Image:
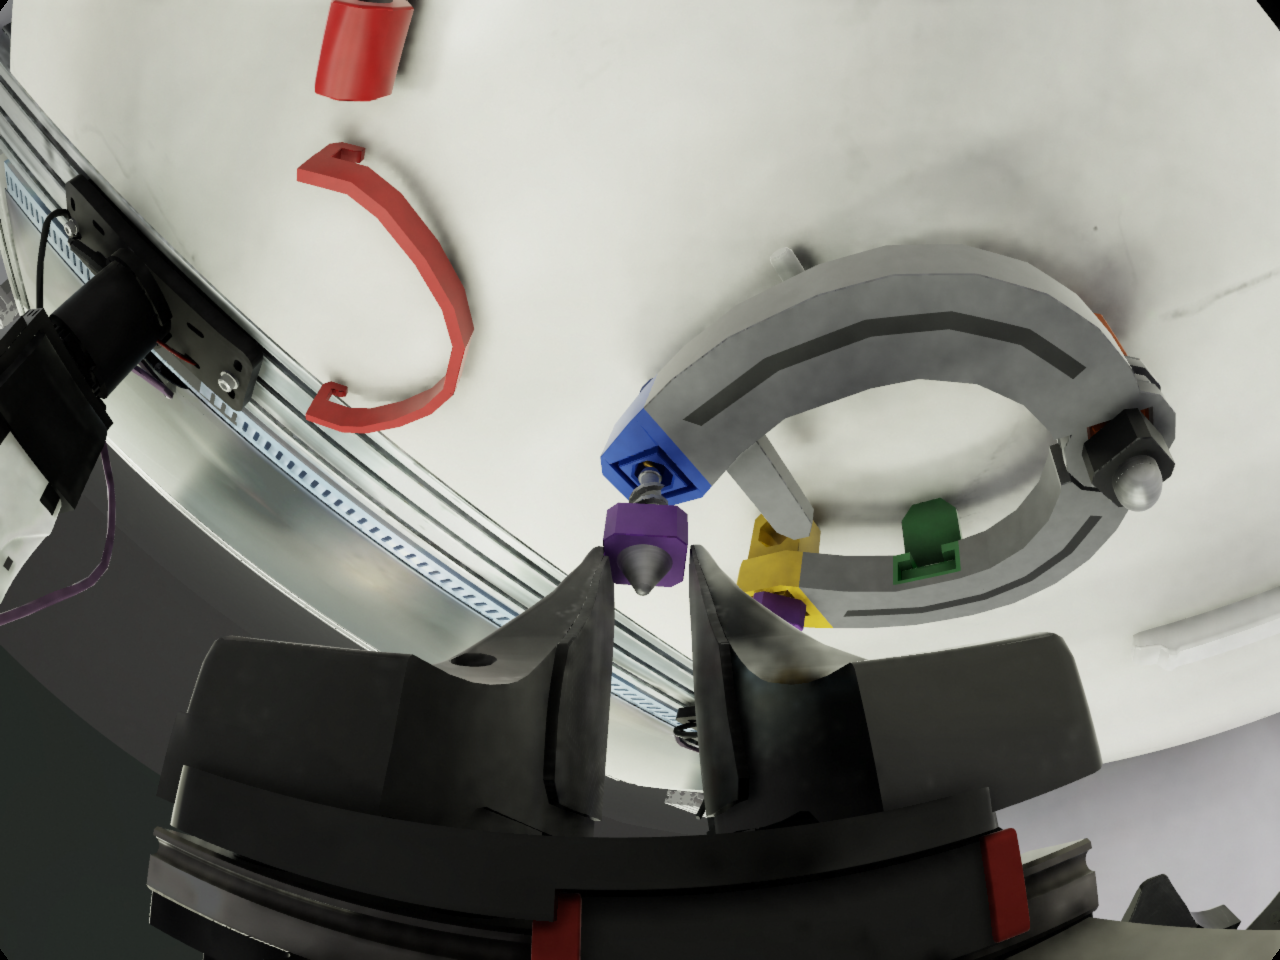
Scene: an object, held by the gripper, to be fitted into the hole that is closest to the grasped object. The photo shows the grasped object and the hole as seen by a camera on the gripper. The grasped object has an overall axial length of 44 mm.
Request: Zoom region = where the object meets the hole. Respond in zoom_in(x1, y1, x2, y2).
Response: zoom_in(570, 420, 700, 550)
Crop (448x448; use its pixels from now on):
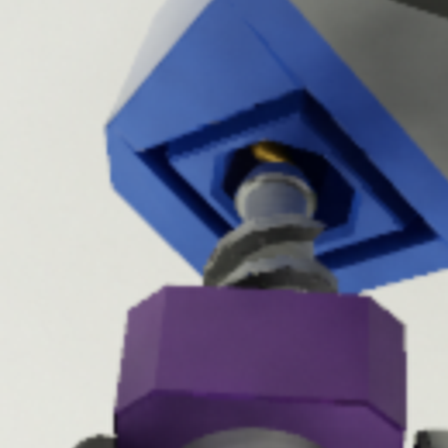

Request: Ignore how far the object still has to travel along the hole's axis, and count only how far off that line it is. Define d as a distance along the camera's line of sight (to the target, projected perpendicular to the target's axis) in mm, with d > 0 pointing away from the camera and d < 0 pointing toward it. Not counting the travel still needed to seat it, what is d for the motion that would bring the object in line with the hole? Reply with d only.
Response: 4

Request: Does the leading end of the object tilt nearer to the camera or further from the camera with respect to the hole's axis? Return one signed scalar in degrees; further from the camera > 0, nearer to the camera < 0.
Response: 9

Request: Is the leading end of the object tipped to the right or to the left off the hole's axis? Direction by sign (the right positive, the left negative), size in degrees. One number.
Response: -11

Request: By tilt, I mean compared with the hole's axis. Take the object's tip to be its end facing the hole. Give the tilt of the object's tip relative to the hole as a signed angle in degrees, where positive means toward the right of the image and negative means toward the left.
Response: -11°
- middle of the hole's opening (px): [285, 195]
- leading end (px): [277, 181]
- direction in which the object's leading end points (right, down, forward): [0.06, -0.68, 0.73]
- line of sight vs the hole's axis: 51°
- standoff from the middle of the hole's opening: 2 mm
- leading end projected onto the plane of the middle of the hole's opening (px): [283, 165]
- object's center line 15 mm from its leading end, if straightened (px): [229, 314]
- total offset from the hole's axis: 4 mm
